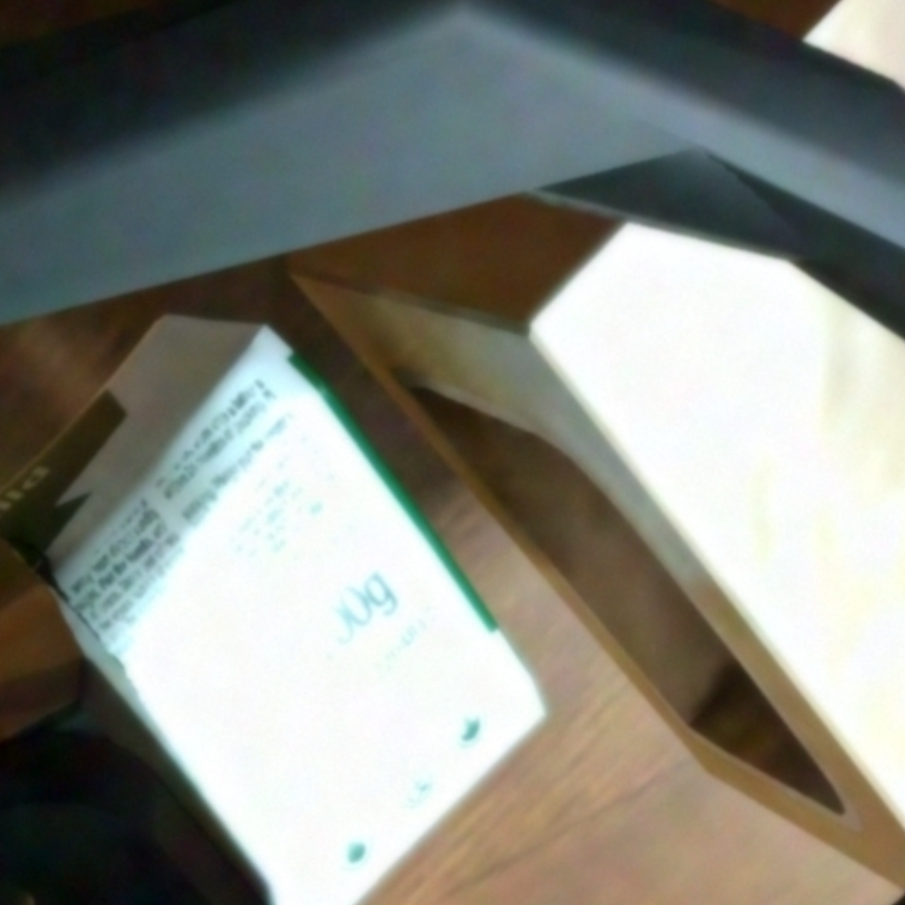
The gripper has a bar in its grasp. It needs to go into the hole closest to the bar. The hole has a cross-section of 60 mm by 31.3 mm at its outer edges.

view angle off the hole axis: 78 degrees
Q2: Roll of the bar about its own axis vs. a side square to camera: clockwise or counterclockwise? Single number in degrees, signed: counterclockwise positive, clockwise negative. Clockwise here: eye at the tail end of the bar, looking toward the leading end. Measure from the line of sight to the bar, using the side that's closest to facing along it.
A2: -29
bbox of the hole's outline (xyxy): [408, 388, 843, 813]
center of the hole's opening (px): (639, 610)
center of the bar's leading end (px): (372, 516)
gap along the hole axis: 10.5 mm
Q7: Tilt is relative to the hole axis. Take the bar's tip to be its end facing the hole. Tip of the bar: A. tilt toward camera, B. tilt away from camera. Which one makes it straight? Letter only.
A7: A
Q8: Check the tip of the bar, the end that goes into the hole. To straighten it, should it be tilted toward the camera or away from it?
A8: Toward the camera
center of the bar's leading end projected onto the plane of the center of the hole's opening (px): (442, 443)
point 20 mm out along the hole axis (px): (498, 752)
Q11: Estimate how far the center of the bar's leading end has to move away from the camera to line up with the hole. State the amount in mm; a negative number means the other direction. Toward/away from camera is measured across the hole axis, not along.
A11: -5.4
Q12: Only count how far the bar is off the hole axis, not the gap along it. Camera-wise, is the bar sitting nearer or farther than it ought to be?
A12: farther
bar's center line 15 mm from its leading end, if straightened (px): (273, 619)
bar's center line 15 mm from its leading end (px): (273, 615)
